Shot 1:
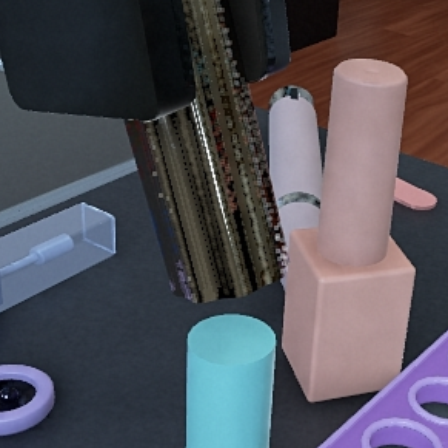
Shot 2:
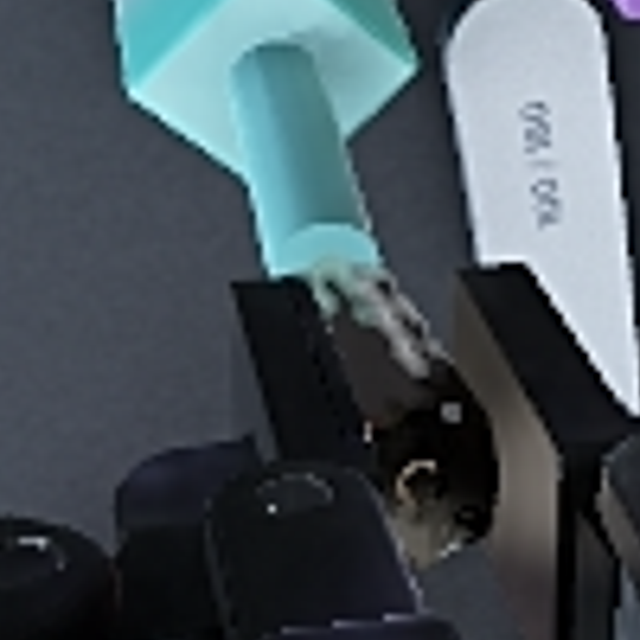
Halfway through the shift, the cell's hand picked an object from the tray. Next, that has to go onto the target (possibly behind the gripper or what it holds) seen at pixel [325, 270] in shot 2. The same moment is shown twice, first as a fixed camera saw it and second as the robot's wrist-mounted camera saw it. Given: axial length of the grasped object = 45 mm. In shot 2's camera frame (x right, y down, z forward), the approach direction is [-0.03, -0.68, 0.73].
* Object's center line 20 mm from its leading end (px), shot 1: (194, 129)
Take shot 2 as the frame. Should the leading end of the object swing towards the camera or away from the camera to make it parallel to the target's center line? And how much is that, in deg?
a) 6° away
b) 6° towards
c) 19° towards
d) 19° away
c
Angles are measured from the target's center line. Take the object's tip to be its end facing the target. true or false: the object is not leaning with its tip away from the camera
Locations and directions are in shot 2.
false
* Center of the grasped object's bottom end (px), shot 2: (335, 326)
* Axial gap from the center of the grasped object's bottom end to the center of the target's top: 10.1 mm
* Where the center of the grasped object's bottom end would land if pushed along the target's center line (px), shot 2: (321, 270)
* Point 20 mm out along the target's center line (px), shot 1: (237, 209)
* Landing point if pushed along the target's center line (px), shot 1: (230, 340)
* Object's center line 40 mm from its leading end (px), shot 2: (412, 464)
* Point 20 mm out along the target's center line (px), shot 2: (354, 385)
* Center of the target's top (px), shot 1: (232, 338)
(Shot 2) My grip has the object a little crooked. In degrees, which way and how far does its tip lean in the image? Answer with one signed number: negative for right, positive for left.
5°
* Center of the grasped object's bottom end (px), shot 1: (232, 277)
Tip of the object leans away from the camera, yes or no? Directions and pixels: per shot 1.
No
